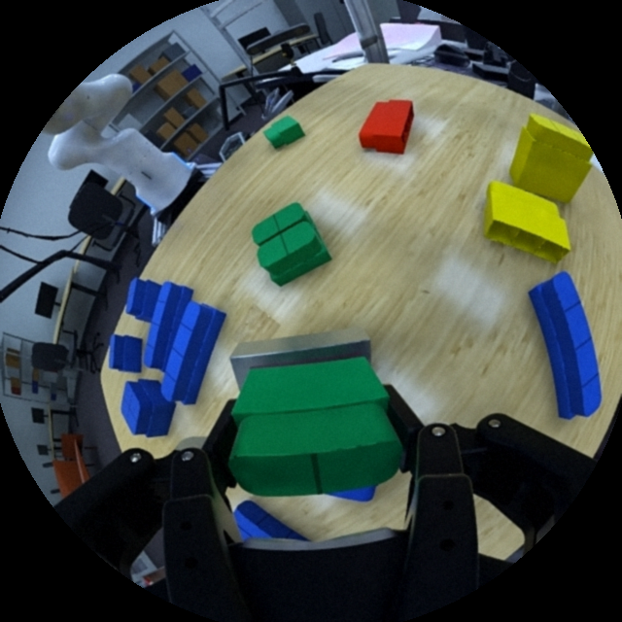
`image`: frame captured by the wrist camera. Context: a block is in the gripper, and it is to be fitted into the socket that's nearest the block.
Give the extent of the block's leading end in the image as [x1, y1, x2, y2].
[248, 356, 365, 413]
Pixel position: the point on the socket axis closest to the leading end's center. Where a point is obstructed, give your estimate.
(310, 406)
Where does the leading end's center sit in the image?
(310, 388)
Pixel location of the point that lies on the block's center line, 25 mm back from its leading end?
(312, 417)
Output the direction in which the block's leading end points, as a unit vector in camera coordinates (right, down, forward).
[-0.04, -0.23, 0.97]
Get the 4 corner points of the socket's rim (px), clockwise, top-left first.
(257, 369), (354, 356), (355, 395), (268, 407)
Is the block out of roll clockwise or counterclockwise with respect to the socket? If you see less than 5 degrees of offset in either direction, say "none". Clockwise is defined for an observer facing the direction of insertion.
none
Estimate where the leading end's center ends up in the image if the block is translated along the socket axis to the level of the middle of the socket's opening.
(308, 367)
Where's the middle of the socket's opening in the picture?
(309, 384)
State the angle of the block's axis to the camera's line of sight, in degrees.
33
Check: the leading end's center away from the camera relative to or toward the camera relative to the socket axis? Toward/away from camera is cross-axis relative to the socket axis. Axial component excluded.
toward
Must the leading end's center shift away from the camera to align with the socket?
yes
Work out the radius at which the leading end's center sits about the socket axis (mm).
14
